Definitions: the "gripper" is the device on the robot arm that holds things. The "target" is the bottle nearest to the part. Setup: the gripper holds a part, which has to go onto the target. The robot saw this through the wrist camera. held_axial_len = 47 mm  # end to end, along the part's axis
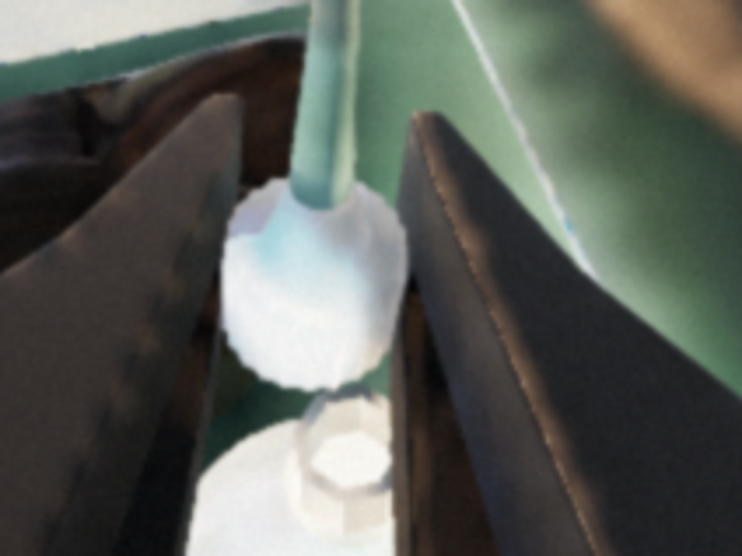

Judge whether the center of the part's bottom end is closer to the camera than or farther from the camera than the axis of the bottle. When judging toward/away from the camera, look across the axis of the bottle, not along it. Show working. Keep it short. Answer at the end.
Leading end at (310, 307), bottle at (352, 441)
Gap along the axis ≈ 20.7 mm
Pushed straight on, it lands at (314, 416)
Its miss has a component of 25.9 px farther from the camera
Scale that way ≈ 9.5 px/mm
Offset = 25.9 / 9.5 = 2.7 mm
Answer: farther
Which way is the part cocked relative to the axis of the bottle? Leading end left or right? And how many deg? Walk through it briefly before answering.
Leading end at (310, 307)
30 mm back along its center line: (328, 84)
If it were straight, that would be at (303, 81)
The difference has a component of 25.5 px right
At about 13.9 px/mm, that's 25.5 / 13.9 = 1.8 mm
Its upper end leans asin(1.8 / 30) = 3° that way, so its leading end points left
Answer: left, 3°
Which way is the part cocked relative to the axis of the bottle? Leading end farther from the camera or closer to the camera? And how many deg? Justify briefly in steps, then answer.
Leading end at (310, 307)
30 mm back along its center line: (328, 84)
If it were straight, that would be at (303, 81)
The difference has a component of 3.3 px closer to the camera
At about 10.2 px/mm, that's 3.3 / 10.2 = 0.3 mm
Its upper end leans asin(0.3 / 30) = 1° that way, so its leading end points farther from the camera
Answer: farther, 1°
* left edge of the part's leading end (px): (220, 306)
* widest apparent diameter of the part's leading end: 180 px
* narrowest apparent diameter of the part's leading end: 161 px
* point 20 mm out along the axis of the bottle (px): (354, 338)
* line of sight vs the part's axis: 31°
